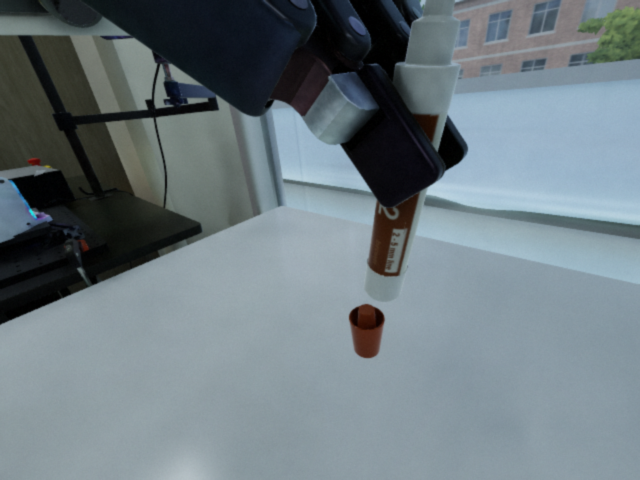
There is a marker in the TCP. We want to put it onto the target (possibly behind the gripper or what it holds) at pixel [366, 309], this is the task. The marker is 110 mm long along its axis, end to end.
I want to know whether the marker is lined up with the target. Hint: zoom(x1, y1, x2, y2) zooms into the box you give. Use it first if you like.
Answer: zoom(310, 200, 430, 320)
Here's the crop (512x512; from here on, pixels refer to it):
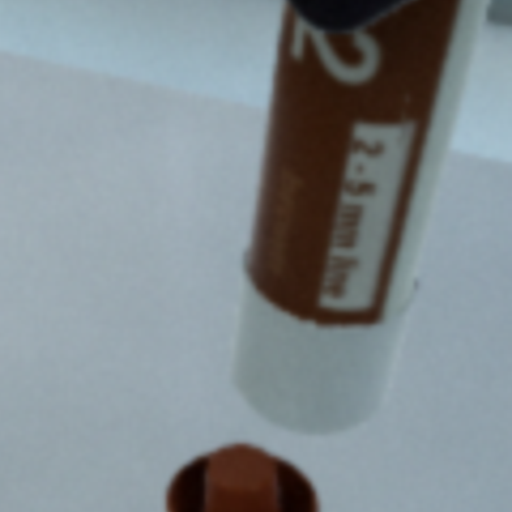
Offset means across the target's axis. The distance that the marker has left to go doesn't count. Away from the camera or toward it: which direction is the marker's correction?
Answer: Away from the camera.
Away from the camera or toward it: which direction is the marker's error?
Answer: Toward the camera.
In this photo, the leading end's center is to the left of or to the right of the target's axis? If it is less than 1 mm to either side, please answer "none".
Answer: right
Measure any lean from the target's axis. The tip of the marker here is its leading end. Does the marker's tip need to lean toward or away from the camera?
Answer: It needs to lean toward the camera.
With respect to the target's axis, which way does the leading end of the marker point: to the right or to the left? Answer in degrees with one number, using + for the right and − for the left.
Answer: -6
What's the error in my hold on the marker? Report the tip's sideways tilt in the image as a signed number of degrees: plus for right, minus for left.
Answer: -6°
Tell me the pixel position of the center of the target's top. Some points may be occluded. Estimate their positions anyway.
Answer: (241, 465)
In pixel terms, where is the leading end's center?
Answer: (307, 377)
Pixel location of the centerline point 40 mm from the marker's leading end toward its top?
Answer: (364, 80)
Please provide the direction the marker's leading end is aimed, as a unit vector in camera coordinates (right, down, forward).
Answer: [0.01, 0.79, 0.61]
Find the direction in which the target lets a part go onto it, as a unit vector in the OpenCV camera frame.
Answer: [0.08, 0.89, 0.45]
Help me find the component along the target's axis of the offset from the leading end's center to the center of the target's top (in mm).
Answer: 15.8 mm
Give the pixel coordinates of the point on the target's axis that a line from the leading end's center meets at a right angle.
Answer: (240, 360)
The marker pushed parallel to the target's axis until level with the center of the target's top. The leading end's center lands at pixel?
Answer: (304, 484)
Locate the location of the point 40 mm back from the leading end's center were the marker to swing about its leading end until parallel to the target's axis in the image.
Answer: (316, 45)
